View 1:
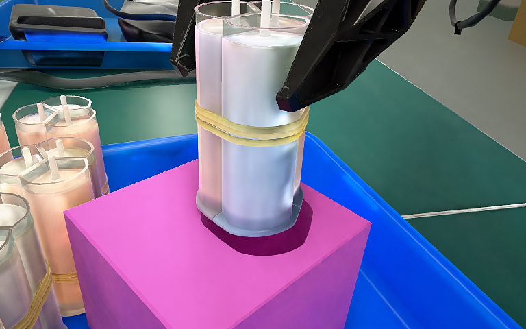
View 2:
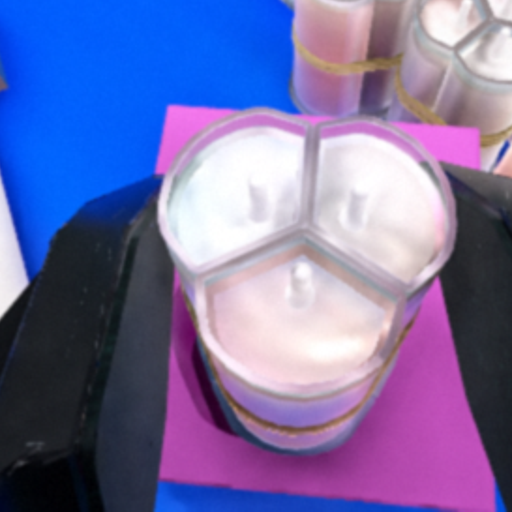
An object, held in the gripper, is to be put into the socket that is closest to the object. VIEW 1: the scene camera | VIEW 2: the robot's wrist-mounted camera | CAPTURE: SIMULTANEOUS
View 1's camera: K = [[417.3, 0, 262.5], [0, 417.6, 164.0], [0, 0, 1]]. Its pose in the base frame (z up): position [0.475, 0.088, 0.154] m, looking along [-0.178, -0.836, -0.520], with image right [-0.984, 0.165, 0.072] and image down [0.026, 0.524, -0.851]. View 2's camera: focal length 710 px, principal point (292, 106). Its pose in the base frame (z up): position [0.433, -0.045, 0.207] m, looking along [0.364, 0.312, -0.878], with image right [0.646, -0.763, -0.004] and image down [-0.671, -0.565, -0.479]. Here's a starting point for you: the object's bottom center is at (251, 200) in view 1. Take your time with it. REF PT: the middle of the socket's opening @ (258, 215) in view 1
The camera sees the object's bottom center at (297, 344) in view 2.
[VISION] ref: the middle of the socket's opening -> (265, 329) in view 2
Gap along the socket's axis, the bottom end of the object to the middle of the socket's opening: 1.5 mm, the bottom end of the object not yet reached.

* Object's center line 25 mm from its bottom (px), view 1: (254, 137)
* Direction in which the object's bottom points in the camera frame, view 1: [-0.05, 0.85, 0.53]
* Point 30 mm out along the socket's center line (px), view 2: (258, 291)
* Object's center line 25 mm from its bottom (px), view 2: (299, 311)
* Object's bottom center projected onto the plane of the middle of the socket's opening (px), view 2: (297, 345)
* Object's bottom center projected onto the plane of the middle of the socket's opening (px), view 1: (251, 203)
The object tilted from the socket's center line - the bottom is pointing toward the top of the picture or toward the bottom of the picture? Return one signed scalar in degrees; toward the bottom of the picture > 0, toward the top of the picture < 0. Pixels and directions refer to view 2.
1
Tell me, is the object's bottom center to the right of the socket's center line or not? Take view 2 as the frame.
Yes
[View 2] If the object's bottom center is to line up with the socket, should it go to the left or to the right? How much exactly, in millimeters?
6 mm left
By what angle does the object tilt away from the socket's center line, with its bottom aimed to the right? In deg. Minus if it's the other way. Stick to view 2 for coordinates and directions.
-1
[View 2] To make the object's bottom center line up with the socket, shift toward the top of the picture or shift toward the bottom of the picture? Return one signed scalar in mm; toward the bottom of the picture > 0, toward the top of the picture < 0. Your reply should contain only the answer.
-3
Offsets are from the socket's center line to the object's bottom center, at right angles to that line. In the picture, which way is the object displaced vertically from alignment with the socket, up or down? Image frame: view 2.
Down
